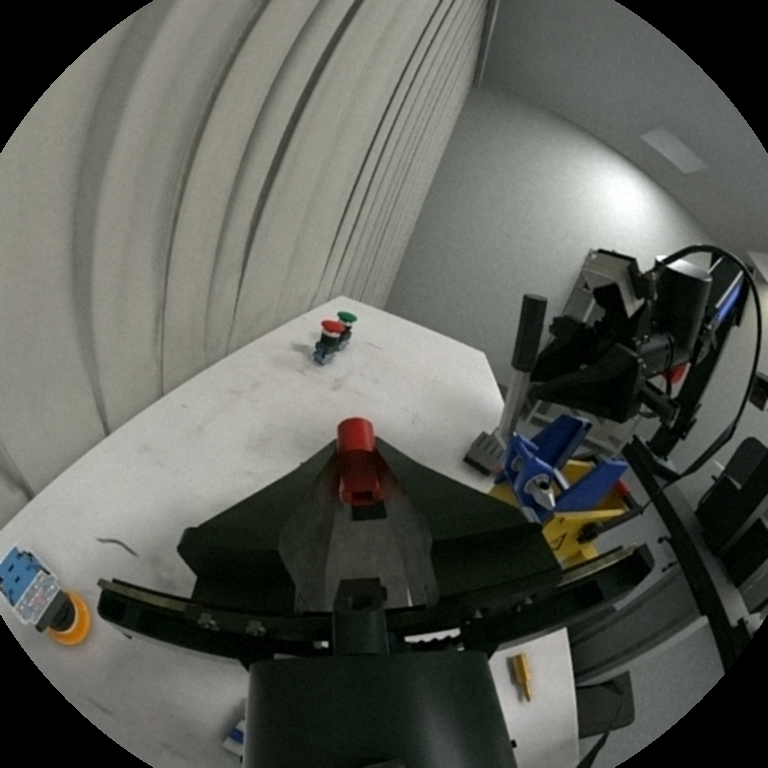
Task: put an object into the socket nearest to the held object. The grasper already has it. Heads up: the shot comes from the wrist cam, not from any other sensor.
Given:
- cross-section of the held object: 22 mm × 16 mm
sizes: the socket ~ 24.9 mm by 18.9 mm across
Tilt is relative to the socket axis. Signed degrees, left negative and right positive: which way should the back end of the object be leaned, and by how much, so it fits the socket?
-6°

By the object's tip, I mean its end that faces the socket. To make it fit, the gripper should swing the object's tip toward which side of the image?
Right

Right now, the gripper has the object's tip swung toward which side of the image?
Left

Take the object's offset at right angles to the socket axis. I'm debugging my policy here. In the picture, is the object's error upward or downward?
Upward

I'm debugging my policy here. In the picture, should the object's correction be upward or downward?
Downward

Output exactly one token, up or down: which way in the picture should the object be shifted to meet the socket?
down

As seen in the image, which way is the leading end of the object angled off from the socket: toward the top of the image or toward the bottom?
bottom
